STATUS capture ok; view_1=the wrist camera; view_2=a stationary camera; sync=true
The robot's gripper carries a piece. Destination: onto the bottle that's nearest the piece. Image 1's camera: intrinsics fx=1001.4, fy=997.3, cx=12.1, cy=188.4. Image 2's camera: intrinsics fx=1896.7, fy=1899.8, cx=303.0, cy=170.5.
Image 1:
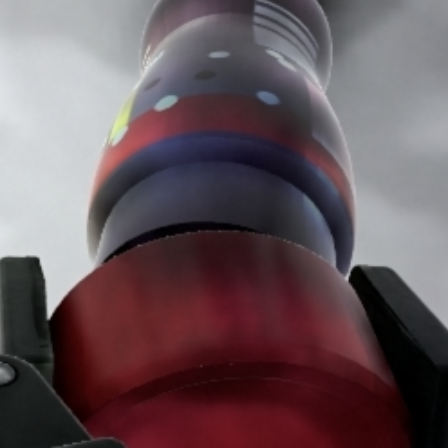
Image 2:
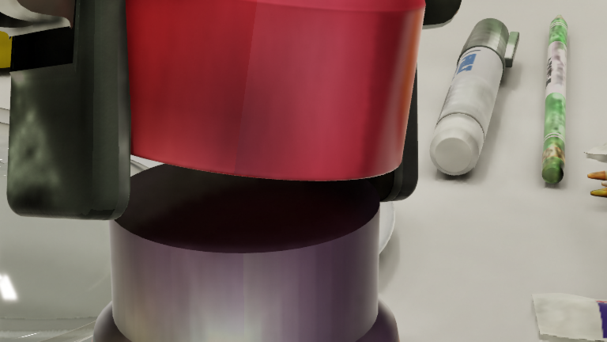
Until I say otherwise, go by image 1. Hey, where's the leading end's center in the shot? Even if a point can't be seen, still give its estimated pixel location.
[200, 359]
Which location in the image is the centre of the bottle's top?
[208, 323]
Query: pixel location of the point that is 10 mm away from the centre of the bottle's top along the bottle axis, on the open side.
[204, 364]
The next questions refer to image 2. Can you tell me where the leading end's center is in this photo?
[236, 139]
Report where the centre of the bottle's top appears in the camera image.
[243, 199]
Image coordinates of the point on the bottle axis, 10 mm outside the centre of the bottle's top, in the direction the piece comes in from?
[242, 138]
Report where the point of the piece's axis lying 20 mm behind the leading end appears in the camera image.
[253, 8]
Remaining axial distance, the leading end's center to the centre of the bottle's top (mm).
10 mm
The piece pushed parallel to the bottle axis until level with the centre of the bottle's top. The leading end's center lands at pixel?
[237, 199]
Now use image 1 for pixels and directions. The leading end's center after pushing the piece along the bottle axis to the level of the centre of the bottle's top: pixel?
[204, 320]
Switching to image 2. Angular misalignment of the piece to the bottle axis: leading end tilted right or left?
Left
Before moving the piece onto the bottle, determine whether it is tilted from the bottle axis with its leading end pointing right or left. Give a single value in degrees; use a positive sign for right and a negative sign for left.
-8
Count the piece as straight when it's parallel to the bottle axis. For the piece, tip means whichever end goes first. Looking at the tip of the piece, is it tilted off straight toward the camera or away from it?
Toward
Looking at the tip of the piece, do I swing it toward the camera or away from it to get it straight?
Away
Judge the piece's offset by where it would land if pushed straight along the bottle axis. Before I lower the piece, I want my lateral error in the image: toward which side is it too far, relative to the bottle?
The left.
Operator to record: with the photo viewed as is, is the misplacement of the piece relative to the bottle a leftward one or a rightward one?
Leftward
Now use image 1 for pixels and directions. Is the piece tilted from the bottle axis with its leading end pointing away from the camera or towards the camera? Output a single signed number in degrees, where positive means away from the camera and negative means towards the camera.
1
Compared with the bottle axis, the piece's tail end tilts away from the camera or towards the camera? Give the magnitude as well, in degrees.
Towards, 1°
